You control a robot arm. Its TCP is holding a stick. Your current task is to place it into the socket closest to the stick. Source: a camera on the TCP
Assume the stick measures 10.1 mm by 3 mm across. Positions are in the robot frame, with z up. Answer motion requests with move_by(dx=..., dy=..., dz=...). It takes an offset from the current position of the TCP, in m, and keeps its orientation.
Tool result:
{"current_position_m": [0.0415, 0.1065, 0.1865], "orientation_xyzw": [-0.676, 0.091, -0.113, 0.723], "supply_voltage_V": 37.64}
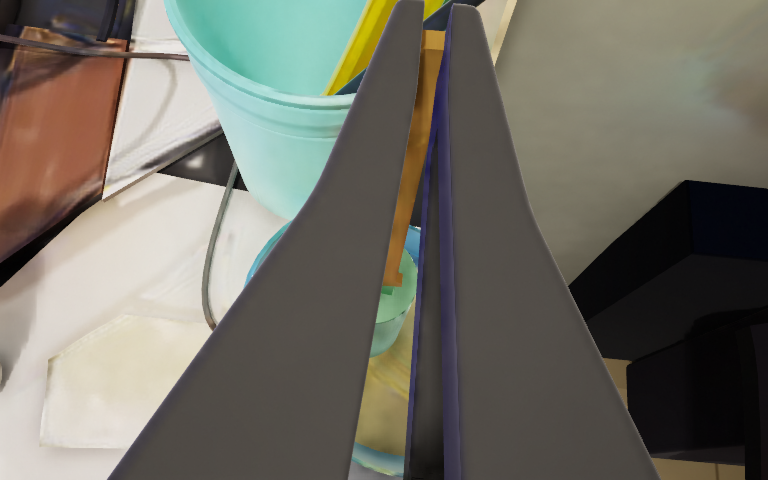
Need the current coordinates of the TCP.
[0.0415, 0.1065, 0.1865]
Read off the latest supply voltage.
37.64 V
